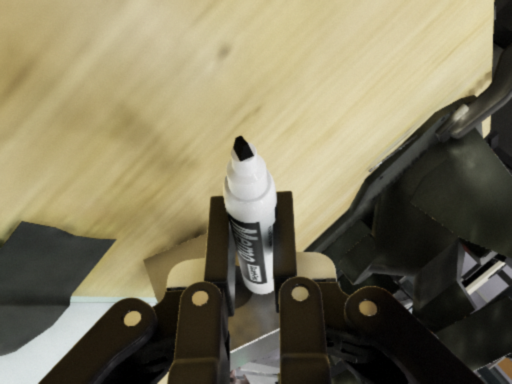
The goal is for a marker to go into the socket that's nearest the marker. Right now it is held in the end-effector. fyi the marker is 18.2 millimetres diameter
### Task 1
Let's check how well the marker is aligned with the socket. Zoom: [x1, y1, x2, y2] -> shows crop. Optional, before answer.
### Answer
[170, 140, 370, 340]
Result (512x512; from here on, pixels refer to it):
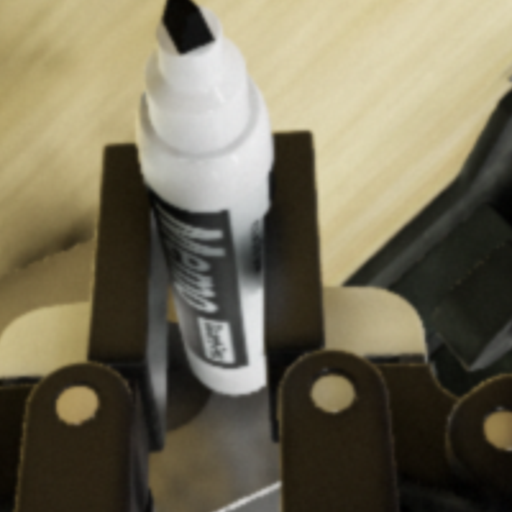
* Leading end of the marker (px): (235, 347)
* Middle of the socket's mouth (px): (155, 375)
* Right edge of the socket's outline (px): (213, 364)
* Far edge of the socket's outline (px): (146, 321)
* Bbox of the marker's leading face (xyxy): [187, 300, 285, 396]
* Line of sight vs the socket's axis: 20°
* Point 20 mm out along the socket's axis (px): (145, 336)
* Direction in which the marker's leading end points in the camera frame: [0.06, 0.46, 0.88]
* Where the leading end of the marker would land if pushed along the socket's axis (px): (237, 362)

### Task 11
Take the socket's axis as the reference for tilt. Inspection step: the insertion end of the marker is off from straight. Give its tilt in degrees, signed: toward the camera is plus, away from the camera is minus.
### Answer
-4°

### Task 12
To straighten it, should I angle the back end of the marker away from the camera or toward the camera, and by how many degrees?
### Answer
Away from the camera, 4 degrees
